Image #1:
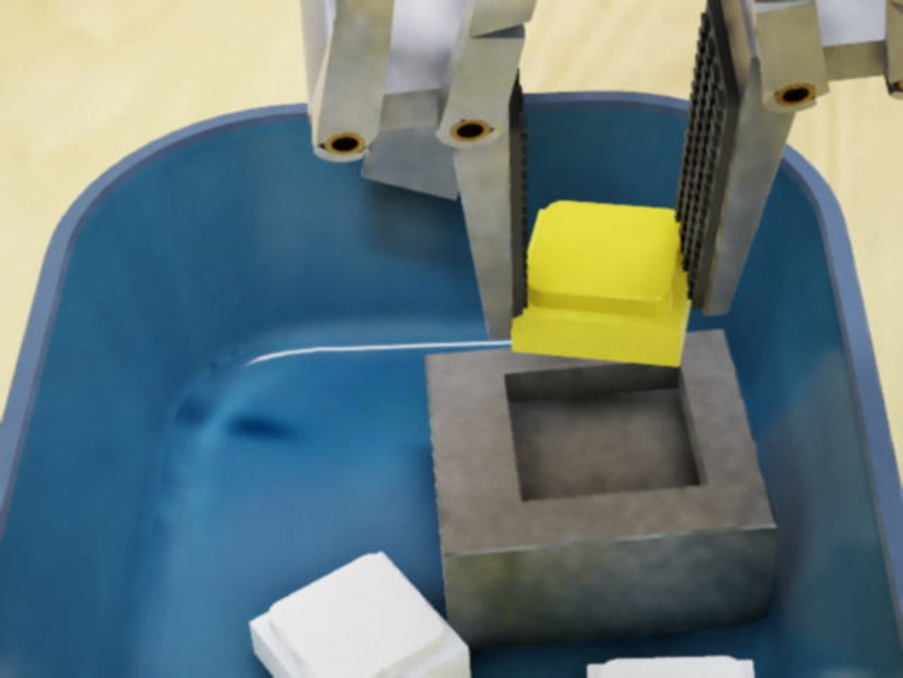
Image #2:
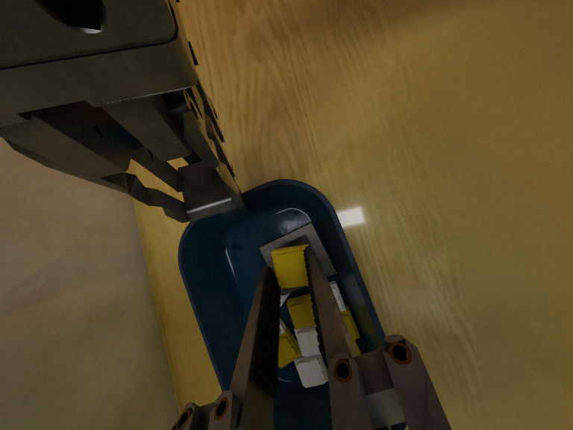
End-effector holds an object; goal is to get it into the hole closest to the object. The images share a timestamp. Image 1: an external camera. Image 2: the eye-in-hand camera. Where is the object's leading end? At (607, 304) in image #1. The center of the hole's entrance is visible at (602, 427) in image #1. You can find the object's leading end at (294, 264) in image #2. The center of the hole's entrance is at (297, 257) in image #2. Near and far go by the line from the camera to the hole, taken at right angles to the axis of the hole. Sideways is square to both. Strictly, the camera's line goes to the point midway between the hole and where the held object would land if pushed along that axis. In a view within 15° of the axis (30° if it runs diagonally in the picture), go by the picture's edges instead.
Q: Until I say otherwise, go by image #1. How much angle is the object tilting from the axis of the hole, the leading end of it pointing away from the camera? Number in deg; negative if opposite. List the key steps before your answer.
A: If it were straight, the object would be seen about 49° from end-on
It's seen about 49° from end-on
Its back end leans 49 - 49 = 0°
Answer: 0
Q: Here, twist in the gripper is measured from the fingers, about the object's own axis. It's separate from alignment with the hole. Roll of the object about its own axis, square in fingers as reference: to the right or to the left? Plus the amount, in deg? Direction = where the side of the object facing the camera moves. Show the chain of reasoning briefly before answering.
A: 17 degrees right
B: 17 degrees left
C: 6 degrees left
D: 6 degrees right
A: Across its leading end, its midline runs from (527, 297) to (689, 311)
Square in the fingers, that would run from (526, 313) to (689, 296)
So it's rolled about 17° to the left
Answer: B
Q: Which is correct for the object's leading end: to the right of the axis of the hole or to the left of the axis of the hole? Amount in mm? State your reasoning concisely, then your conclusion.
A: Leading end at (607, 304), hole at (602, 427)
Gap along the axis ≈ 31.2 mm
Pushed straight in, it lands at (607, 422)
Its miss has a component of 4.9 px to the right
Scale that way ≈ 5.0 px/mm
Offset = 4.9 / 5.0 = 1.0 mm
Answer: Right, 1.0 mm
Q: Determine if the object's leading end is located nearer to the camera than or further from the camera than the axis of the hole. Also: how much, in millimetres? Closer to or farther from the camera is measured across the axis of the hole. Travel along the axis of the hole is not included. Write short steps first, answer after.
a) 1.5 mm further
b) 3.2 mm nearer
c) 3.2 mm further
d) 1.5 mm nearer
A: Image #1: leading end at (607, 304), hole at (602, 427)
Image #2: leading end at (294, 264), hole at (297, 257)
Let g be the gap along the axis, d the offset away from image #1's camera, and s the offset to the right in image #1
s ≈ 1.0 mm
In image #1 it looks 23.3 mm out along the axis: 0.72 g + 0.7 d = 23.3
In image #2 it looks 6.6 mm out along the axis: 0.27 g - 0.72 d - 0.64 s = 6.6
Solving: g = 30.9 mm, d = 1.5 mm
Answer: a
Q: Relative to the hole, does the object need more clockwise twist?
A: No.
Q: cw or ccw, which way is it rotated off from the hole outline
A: cw
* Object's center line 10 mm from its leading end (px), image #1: (606, 264)
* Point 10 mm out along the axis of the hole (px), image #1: (602, 390)
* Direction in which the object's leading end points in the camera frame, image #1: [0.07, 0.74, 0.67]
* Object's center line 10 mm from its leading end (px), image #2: (292, 268)
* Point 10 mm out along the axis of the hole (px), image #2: (296, 259)
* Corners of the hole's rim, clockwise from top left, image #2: (274, 248), (305, 234), (321, 266), (289, 280)
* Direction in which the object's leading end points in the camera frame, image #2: [0.18, -0.02, 0.98]
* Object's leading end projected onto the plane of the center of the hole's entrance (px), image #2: (298, 255)
